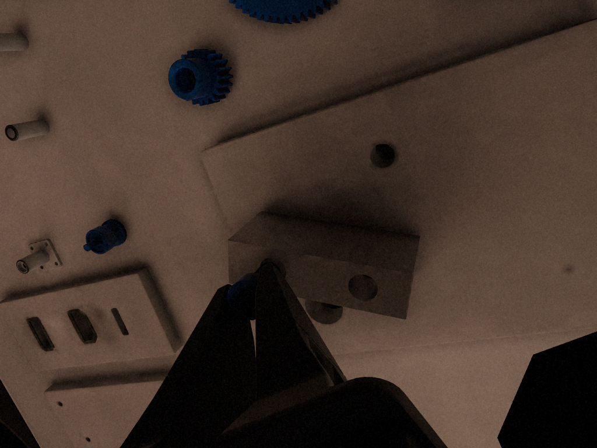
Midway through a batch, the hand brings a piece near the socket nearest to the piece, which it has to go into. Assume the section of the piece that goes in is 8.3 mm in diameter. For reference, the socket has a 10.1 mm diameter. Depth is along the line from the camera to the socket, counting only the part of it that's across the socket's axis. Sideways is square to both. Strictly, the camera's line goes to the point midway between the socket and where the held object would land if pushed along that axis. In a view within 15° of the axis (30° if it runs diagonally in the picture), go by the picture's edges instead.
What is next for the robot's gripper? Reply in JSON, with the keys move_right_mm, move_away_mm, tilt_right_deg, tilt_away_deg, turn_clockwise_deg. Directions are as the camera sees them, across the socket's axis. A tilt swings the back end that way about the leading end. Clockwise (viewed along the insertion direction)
{"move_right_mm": 0.3, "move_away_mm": -0.6, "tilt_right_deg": 0, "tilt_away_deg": 12, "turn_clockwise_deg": 0}
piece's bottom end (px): [269, 272]
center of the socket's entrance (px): [272, 270]
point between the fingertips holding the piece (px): [252, 286]
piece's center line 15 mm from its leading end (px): [258, 286]
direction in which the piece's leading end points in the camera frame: [0.19, -0.19, 0.96]
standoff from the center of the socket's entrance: 1.4 mm
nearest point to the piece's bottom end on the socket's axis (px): [271, 272]
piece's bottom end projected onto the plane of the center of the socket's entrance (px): [271, 271]
